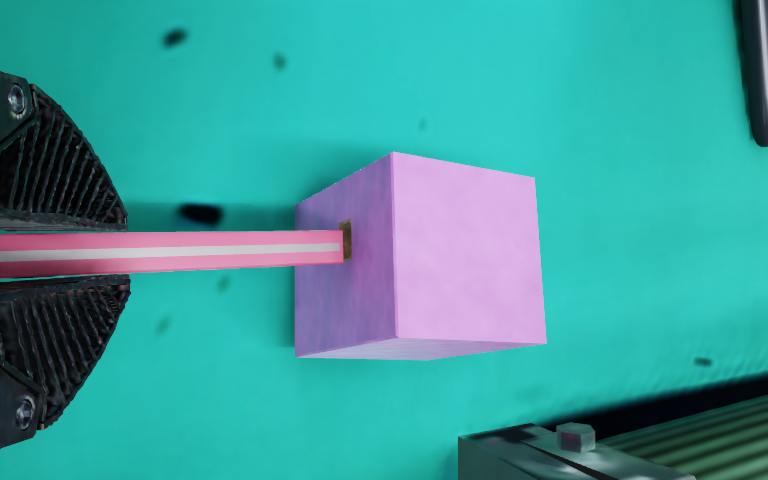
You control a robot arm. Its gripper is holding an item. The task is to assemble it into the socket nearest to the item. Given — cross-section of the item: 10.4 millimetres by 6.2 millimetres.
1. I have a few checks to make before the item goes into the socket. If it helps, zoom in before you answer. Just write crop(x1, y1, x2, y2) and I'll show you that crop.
crop(230, 170, 380, 320)
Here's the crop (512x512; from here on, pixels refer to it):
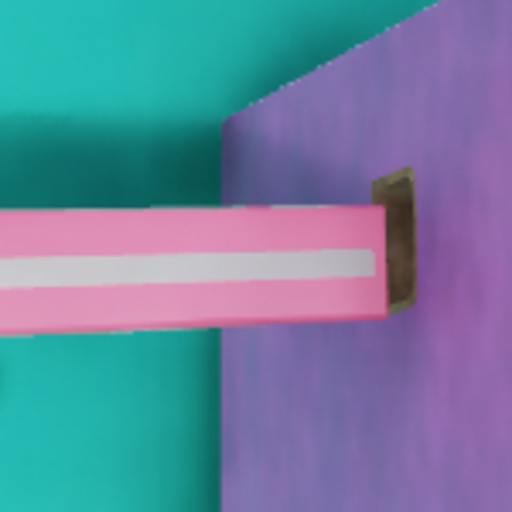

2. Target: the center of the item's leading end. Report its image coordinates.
x=369, y=263

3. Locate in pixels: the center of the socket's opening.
x=394, y=242

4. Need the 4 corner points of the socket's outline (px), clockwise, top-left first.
x=374, y=191, x=412, y=173, x=414, y=296, x=375, y=310

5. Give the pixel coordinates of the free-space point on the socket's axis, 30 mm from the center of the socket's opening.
x=96, y=209

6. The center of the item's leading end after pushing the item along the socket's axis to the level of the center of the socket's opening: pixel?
x=416, y=268

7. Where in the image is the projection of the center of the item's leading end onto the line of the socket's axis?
x=347, y=237

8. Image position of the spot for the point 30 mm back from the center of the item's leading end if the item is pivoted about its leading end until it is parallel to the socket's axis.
x=61, y=230

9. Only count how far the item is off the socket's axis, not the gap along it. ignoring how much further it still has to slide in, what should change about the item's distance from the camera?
make it farther

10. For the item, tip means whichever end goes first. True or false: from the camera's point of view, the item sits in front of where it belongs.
True

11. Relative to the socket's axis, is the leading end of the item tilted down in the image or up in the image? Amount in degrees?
Up, 6.0 deg

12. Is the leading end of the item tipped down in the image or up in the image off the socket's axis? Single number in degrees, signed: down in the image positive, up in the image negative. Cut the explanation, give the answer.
-6.0

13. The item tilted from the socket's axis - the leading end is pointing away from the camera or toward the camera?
Away

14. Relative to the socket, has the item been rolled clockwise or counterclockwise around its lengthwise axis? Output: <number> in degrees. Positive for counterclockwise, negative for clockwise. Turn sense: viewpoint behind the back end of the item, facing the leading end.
-10.1

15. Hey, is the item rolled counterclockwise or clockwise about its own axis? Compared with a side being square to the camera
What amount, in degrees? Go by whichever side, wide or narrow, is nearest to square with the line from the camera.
0.0 deg

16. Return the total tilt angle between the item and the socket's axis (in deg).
11.7 deg
